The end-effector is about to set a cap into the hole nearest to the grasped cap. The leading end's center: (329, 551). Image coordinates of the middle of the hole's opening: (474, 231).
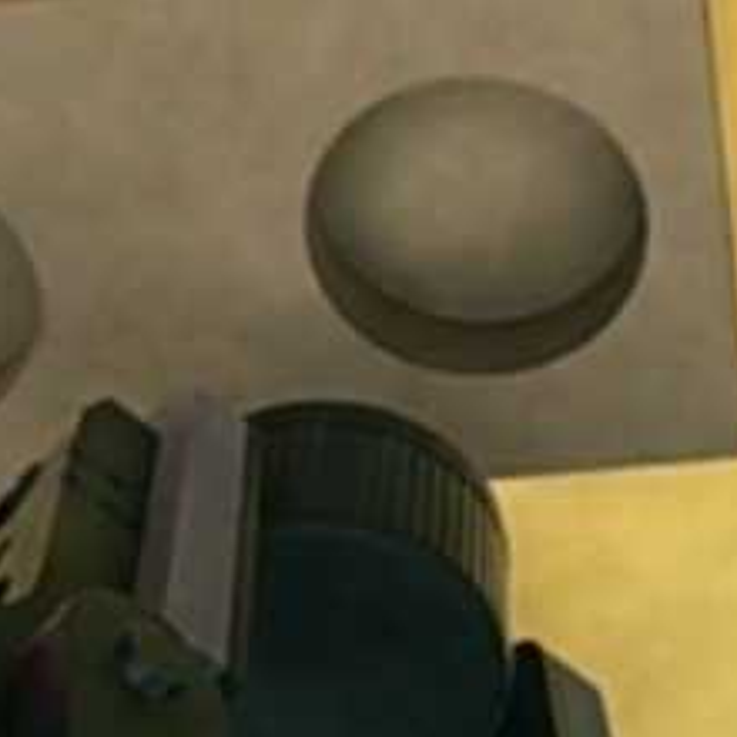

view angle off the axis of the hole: 29°
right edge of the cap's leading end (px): (508, 571)
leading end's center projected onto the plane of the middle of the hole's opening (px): (363, 343)
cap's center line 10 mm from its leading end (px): (322, 624)
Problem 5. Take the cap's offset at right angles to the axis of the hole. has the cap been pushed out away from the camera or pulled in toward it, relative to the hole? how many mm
pushed out away from the camera, 13.9 mm
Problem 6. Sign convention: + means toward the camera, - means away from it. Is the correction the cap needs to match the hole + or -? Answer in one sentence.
The correction is +.
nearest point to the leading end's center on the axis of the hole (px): (458, 429)
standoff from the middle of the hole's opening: 32.6 mm
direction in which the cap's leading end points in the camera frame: [0.05, -0.44, 0.90]
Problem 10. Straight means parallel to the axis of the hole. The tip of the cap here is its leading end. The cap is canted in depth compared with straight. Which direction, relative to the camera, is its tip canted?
Away from the camera
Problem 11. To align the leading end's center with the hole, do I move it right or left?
right
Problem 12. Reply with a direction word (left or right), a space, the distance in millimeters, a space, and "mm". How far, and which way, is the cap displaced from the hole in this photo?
left 9.2 mm
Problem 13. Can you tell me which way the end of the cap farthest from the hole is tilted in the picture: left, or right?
Right
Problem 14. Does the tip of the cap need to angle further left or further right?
Further right
